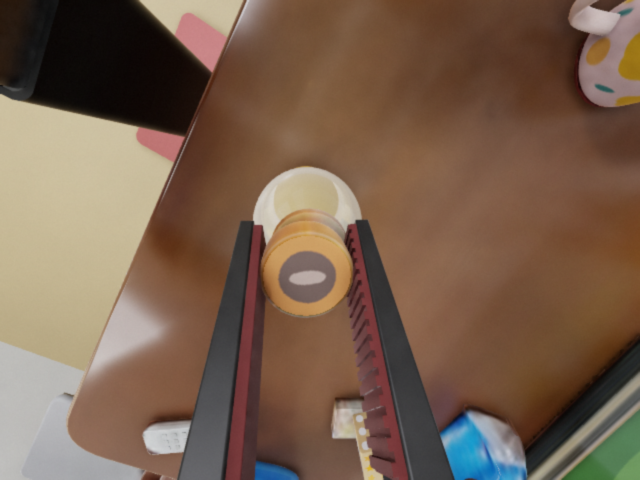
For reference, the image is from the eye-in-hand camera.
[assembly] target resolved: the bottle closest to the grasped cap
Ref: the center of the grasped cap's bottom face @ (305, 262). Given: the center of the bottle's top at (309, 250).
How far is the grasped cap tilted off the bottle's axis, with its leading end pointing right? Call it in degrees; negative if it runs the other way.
-2
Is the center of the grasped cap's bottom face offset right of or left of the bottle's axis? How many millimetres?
left, 1.9 mm
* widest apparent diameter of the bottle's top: 77 px
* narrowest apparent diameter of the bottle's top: 72 px
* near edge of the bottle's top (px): (307, 212)
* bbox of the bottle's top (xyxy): [271, 213, 347, 285]
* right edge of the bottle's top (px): (348, 248)
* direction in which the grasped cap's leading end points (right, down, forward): [-0.09, -0.30, 0.95]
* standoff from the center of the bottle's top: 12.9 mm
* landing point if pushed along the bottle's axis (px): (305, 250)
